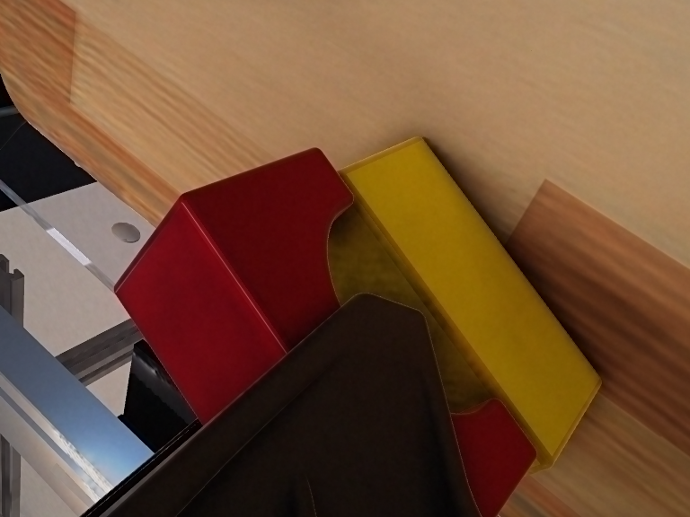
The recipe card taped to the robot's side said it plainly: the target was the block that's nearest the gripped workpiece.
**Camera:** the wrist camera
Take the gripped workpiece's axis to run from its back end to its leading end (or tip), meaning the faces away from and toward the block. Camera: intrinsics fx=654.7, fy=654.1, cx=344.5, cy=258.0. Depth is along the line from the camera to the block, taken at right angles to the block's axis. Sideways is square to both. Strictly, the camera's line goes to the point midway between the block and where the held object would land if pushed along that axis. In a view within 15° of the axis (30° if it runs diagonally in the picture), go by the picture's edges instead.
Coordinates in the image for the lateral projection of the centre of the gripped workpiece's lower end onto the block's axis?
(384, 353)
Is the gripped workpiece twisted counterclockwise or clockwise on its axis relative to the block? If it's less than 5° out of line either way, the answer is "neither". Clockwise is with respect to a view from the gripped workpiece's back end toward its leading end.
neither
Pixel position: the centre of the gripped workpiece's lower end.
(374, 329)
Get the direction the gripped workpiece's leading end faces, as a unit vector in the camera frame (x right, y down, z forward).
[0.60, -0.35, 0.73]
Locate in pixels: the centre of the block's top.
(389, 349)
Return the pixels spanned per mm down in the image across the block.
5.7
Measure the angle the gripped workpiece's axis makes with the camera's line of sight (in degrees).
45
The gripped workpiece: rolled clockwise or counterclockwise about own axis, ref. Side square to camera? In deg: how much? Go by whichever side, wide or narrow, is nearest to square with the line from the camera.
3° clockwise
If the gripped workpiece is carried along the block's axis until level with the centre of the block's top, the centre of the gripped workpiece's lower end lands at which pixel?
(379, 325)
